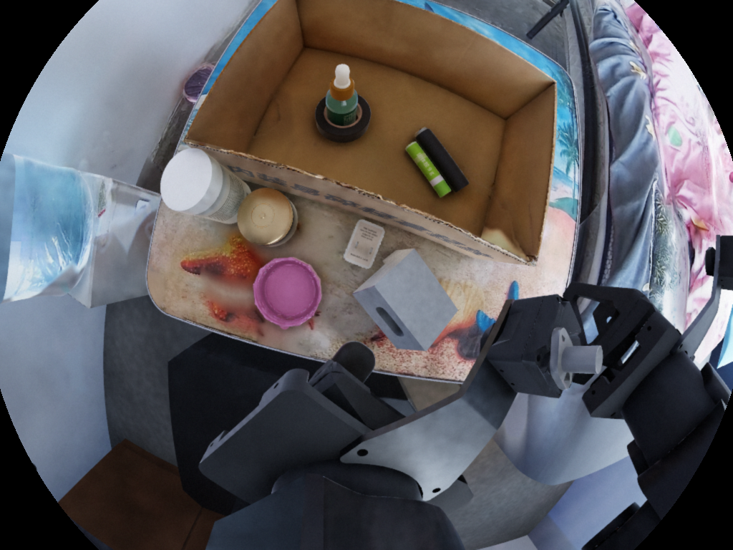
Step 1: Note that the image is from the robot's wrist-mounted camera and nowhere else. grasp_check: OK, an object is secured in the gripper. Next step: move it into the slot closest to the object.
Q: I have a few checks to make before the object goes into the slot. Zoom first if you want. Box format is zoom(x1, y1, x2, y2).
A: zoom(300, 270, 430, 400)
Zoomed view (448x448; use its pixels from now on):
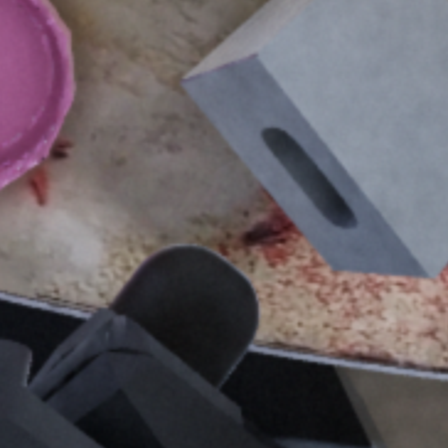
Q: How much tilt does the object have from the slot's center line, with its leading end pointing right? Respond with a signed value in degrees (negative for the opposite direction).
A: -8.1
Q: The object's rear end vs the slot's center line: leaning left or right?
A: right
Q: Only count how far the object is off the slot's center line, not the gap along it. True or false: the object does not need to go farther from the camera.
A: False
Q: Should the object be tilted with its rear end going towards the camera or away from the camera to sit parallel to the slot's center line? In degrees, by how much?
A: towards, 6.3°
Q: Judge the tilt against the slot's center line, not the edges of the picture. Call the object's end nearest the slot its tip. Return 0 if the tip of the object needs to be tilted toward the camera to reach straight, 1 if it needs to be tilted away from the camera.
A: 1
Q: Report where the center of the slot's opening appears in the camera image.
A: (310, 179)
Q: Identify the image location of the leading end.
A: (227, 262)
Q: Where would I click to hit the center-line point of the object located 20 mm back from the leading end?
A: (171, 339)
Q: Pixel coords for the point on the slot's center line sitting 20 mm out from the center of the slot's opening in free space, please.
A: (252, 239)
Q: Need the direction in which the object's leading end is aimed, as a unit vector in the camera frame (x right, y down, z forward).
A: [0.58, -0.73, 0.37]
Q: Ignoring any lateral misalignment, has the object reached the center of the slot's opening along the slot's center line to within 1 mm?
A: no
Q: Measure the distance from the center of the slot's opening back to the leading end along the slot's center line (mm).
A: 29.6 mm
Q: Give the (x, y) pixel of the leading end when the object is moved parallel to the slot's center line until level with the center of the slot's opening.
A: (318, 169)
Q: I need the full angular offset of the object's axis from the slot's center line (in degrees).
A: 10.3°
